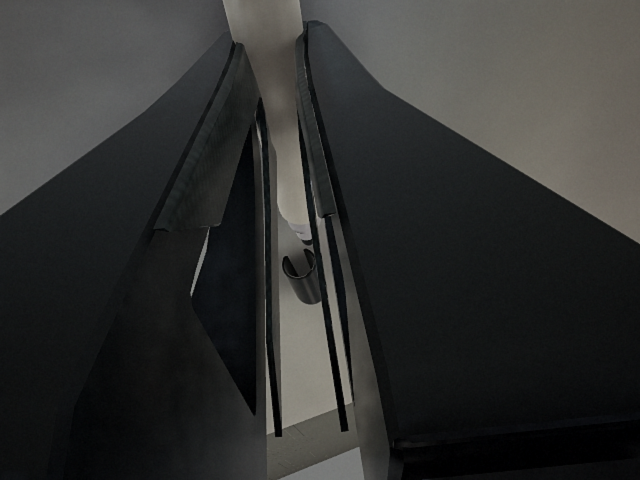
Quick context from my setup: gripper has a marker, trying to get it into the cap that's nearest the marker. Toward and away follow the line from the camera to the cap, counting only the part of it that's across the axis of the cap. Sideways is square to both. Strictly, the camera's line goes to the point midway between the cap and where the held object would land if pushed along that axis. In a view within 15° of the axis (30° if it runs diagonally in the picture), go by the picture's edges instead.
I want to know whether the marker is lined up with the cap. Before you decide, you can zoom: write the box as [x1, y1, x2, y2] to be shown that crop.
[240, 200, 370, 330]
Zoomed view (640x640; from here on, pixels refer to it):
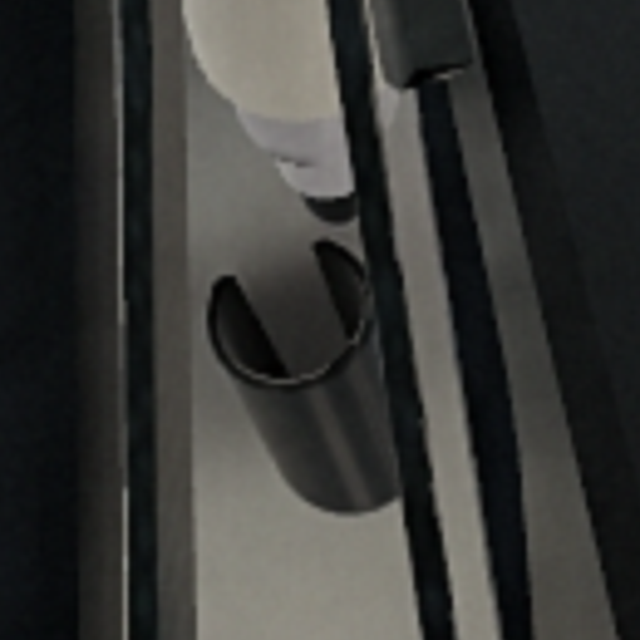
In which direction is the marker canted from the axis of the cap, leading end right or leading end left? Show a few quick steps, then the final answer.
Leading end at [341, 217]
20 mm back along its center line: [304, 28]
If it were straight, that would be at [264, 30]
The difference has a component of 36.7 px right
At about 20.75 px/mm, that's 36.7 / 20.75 = 1.8 mm
Its tail end leans asin(1.8 / 20) = 5° that way, so its leading end points left
So: Left
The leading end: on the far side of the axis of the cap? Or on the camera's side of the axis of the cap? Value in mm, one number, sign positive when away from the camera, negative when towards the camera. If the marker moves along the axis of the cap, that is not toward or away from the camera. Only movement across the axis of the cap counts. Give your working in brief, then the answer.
Leading end at [341, 217], cap at [289, 308]
Gap along the axis ≈ 15.1 mm
Pushed straight in, it lands at [388, 332]
Its miss has a component of 63.0 px towards the camera
Scale that way ≈ 14.91 px/mm
Offset = 63.0 / 14.91 = 4.2 mm
So: -4.2
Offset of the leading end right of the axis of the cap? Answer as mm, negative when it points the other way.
4.8
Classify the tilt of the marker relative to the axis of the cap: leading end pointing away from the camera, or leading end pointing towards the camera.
Away
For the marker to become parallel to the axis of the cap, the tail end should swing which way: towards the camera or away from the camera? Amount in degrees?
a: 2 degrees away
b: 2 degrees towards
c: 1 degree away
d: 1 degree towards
a
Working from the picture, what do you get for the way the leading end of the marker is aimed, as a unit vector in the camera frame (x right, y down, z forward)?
[0.07, 0.46, 0.88]
